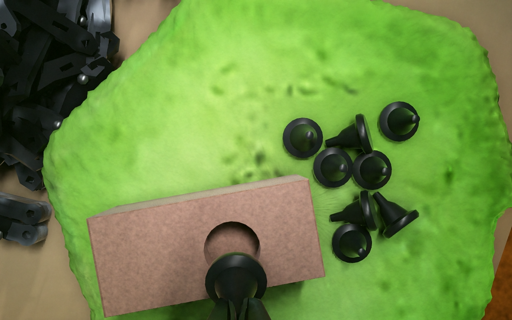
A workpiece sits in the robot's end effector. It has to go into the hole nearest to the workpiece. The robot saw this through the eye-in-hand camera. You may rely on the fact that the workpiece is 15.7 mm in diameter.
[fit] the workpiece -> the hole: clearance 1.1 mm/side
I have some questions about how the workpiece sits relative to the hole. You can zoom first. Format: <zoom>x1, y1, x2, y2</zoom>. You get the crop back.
<zoom>170, 170, 320, 320</zoom>
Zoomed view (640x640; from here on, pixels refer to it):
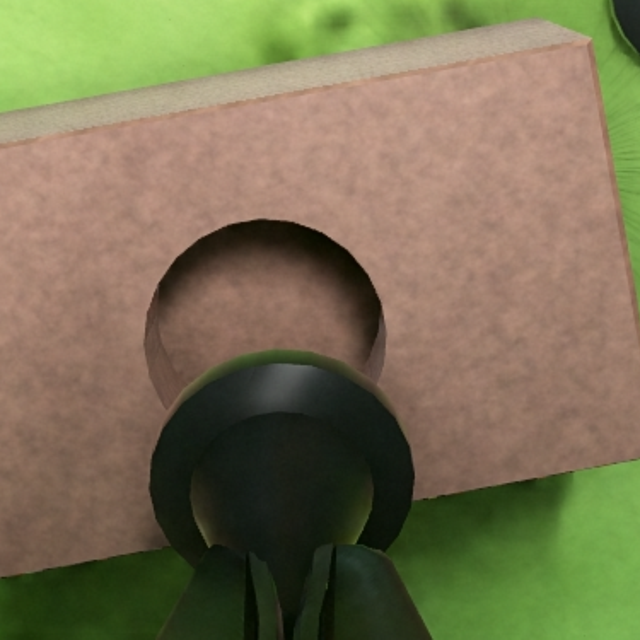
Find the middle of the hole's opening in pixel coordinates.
[265, 339]
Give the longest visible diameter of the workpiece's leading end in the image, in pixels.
260
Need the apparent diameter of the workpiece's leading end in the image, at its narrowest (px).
228
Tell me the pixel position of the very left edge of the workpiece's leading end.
[152, 458]
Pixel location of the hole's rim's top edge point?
[265, 218]
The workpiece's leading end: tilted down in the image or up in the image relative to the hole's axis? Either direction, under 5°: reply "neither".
up
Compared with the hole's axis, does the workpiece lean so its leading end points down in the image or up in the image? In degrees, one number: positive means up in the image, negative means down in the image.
+15
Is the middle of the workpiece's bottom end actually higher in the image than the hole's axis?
no
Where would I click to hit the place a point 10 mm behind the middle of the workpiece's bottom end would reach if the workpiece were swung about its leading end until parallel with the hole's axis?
[279, 514]
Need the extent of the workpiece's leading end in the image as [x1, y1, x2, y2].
[152, 340, 412, 569]
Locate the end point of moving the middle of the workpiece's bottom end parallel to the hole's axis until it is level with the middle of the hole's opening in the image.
[287, 363]
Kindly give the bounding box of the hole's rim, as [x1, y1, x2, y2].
[143, 218, 386, 460]
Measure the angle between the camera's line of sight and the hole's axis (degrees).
14
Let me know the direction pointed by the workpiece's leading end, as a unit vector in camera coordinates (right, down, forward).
[-0.03, -0.27, 0.96]
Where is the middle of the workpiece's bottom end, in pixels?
[282, 457]
